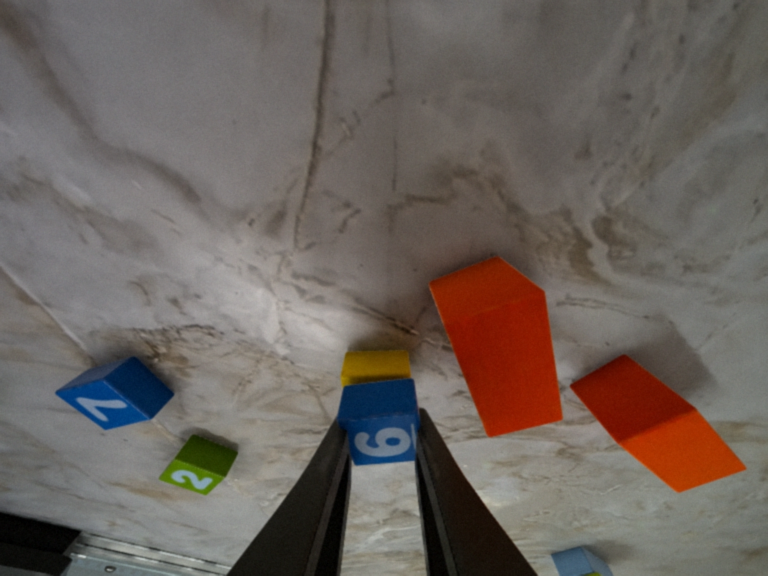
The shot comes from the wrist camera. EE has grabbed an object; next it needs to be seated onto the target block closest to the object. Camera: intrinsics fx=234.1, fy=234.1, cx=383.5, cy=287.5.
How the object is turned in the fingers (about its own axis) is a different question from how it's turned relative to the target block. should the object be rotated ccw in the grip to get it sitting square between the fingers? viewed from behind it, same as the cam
no
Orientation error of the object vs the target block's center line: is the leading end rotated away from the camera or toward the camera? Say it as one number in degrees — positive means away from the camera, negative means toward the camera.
1
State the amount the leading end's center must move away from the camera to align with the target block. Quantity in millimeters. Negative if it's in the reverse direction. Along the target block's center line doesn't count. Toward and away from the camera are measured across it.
1.7
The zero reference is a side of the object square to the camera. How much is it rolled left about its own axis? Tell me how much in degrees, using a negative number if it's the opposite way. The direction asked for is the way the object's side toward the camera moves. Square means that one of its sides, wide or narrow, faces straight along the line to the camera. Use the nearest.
11
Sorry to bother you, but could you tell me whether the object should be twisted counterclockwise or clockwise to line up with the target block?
Clockwise
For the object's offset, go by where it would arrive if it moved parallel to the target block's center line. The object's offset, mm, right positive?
3.0 mm
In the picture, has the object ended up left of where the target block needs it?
No
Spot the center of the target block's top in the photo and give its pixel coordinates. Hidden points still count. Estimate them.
(376, 399)
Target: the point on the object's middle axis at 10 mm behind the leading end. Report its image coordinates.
(383, 428)
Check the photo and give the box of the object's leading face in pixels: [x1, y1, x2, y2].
[342, 375, 421, 429]
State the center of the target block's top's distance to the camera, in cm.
11.1 cm
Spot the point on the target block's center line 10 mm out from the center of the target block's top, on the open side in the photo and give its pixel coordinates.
(376, 422)
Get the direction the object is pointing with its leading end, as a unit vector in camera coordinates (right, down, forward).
[0.02, -0.43, 0.90]
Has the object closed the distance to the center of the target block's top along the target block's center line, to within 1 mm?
No
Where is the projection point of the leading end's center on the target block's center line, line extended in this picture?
(376, 407)
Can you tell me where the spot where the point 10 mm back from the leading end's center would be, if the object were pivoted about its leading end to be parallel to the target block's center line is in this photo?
(383, 428)
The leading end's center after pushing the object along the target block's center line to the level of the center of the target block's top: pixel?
(383, 397)
